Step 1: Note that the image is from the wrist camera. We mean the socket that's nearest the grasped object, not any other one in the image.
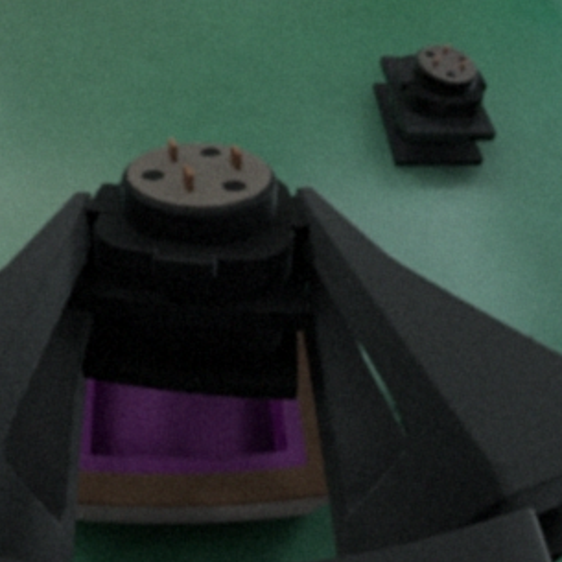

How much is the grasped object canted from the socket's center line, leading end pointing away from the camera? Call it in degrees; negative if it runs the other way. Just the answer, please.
-22

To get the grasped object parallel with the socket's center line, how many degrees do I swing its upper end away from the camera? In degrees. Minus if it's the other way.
-22

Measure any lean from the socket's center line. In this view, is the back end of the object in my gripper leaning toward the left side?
Yes

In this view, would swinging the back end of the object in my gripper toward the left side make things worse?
Yes

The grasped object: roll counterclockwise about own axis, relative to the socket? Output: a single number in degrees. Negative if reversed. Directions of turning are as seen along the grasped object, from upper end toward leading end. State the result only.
-10

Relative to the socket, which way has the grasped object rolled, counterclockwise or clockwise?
clockwise

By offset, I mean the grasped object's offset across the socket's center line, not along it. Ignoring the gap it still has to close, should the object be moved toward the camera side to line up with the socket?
Yes

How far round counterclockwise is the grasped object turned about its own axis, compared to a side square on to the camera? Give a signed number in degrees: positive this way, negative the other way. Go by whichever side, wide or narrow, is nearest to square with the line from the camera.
-7

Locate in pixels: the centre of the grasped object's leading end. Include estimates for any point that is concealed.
(196, 318)

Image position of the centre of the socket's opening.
(182, 363)

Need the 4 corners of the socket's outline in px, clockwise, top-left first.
(94, 279), (265, 279), (288, 450), (80, 453)

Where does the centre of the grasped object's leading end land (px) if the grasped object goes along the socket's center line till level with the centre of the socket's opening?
(193, 350)

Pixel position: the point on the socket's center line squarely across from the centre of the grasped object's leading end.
(184, 332)
